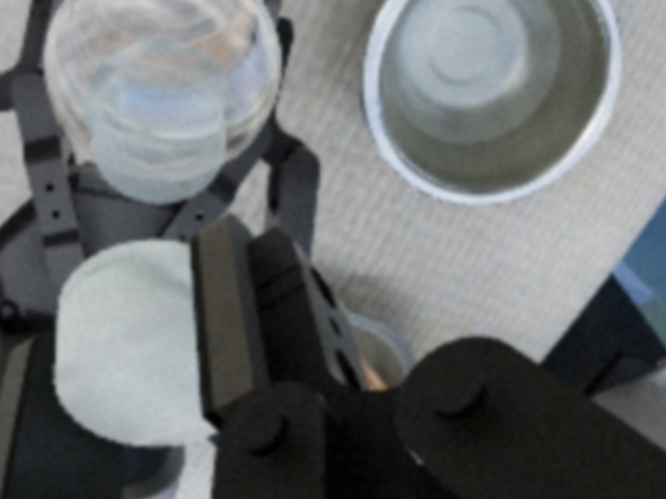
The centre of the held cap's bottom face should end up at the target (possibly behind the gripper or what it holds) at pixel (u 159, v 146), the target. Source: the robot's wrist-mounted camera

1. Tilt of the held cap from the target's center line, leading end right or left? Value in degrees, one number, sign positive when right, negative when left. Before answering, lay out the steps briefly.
Leading end at (153, 314)
10 mm back along its center line: (154, 360)
If it were straight, that would be at (152, 356)
The difference has a component of 2.7 px right
At about 6.62 px/mm, that's 2.7 / 6.62 = 0.4 mm
Its back end leans asin(0.4 / 10) = 2° that way, so its leading end points left
=> -2
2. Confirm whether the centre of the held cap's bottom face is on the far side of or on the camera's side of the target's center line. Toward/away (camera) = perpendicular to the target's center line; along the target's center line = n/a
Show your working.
Leading end at (153, 314), target at (159, 146)
Gap along the axis ≈ 30.6 mm
Pushed straight on, it lands at (155, 215)
Its miss has a component of 69.0 px away from the camera
Scale that way ≈ 4.58 px/mm
Offset = 69.0 / 4.58 = 15.1 mm
=> Far side
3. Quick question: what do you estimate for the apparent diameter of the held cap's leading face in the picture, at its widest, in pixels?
188
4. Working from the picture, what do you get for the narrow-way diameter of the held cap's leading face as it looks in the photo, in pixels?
137
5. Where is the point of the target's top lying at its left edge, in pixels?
(91, 145)
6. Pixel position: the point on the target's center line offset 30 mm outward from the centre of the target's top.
(156, 234)
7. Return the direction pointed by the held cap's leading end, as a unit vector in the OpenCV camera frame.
[-0.05, -0.65, 0.76]
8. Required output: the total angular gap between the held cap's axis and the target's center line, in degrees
5
